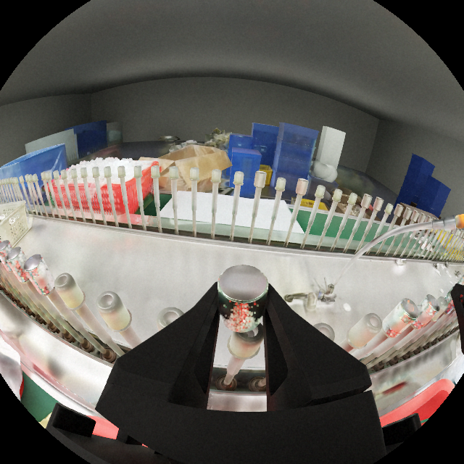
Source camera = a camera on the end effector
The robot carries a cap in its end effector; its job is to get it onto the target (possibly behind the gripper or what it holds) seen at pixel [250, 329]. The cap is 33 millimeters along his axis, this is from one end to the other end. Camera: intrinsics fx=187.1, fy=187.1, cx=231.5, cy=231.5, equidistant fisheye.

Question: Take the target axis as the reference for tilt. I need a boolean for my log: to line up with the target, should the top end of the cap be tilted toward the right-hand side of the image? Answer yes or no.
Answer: yes

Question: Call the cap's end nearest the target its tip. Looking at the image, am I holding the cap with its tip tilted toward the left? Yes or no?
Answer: No

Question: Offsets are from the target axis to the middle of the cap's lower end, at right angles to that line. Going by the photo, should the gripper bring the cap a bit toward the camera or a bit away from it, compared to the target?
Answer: A bit toward the camera, 6 mm.

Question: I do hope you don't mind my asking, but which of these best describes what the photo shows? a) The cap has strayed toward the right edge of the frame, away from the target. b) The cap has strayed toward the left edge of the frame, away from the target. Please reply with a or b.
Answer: b

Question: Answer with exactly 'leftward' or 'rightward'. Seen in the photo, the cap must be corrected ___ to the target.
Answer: rightward
